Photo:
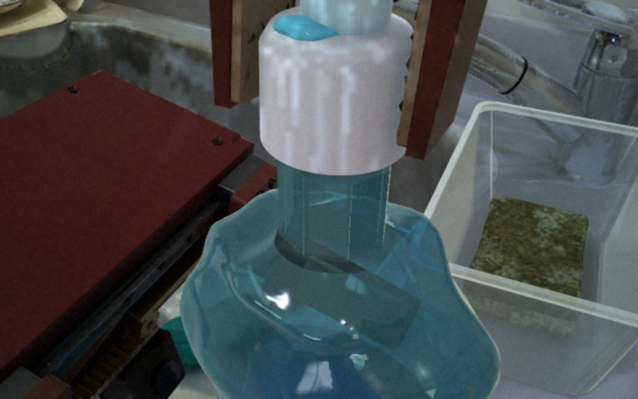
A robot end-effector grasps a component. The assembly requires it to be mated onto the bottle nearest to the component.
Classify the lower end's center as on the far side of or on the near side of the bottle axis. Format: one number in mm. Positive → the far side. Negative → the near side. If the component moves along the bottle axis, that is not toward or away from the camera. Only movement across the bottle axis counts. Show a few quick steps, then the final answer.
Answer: Lower end at (334, 134), bottle at (336, 153)
Gap along the axis ≈ 5.4 mm
Pushed straight on, it lands at (333, 156)
Its miss has a component of 3.6 px to the near side
Scale that way ≈ 2.39 px/mm
Offset = 3.6 / 2.39 = 1.5 mm
Final answer: -1.5
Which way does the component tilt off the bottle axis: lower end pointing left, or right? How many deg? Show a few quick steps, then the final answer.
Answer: Lower end at (334, 134)
20 mm back along its center line: (339, 42)
If it were straight, that would be at (337, 41)
The difference has a component of 2.4 px right
At about 5.28 px/mm, that's 2.4 / 5.28 = 0.5 mm
Its rear end leans asin(0.5 / 20) = 1° that way, so its lower end points left
Final answer: 1° left
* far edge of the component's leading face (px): (335, 100)
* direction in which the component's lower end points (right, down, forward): [-0.04, 0.81, 0.58]
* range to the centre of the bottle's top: 13.0 cm
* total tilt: 1°
